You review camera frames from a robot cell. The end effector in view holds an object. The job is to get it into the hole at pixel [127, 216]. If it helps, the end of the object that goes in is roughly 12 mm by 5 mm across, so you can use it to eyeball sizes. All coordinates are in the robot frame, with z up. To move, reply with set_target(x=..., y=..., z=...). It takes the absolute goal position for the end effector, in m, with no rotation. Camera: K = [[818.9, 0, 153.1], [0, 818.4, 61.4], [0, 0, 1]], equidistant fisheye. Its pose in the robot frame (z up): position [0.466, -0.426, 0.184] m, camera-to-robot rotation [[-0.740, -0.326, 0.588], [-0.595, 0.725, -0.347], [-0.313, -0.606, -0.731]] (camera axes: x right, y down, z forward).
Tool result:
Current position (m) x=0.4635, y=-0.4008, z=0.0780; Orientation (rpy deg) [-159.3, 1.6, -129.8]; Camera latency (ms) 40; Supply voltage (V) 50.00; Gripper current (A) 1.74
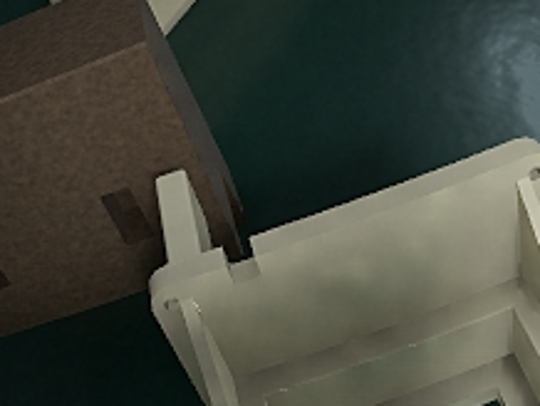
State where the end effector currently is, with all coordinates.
x=0.4635, y=-0.4008, z=0.0780

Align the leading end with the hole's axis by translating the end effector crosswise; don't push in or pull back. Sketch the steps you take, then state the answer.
Now at x=0.4635, y=-0.4008, z=0.0780
Move by x=0.0054, y=0.0106, z=-0.0069
x: 0.4635 + 0.0054 = 0.4689
y: -0.4008 + 0.0106 = -0.3902
z: 0.0780 - 0.0069 = 0.0711
So: set_target(x=0.4689, y=-0.3902, z=0.0711)
